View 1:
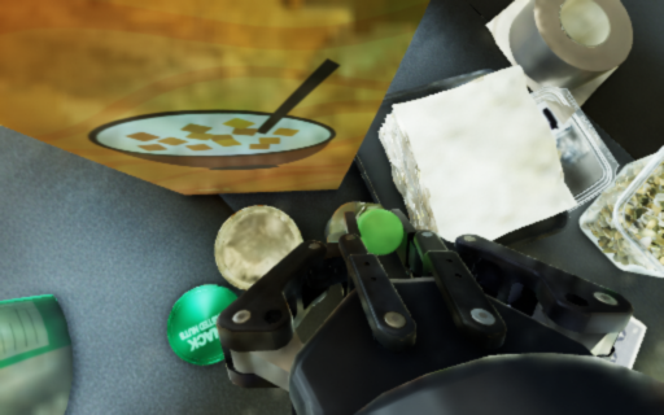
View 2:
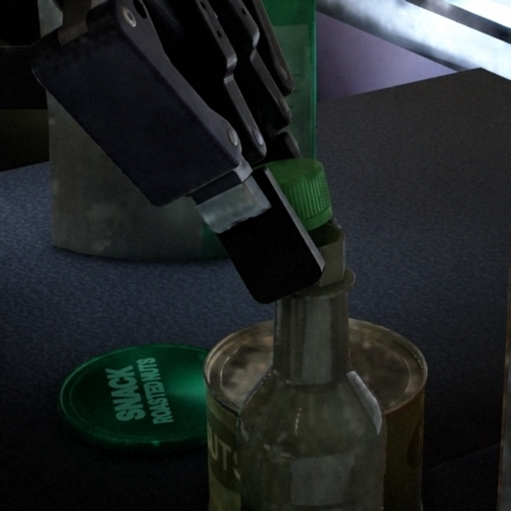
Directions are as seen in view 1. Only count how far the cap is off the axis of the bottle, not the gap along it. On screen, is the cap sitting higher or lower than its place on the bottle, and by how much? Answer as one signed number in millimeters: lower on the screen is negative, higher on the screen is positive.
-6.2 mm

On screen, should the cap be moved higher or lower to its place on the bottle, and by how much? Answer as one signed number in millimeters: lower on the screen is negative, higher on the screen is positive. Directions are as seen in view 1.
+6.2 mm

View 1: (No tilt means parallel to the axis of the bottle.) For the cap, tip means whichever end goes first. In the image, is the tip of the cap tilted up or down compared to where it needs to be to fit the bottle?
up

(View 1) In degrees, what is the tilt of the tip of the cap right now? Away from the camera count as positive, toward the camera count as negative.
+7°

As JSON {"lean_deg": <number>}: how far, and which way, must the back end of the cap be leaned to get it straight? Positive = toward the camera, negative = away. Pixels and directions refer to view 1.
{"lean_deg": -7}

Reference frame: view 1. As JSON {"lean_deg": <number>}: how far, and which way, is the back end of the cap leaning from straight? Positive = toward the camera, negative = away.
{"lean_deg": 7}

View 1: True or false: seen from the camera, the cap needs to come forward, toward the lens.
False
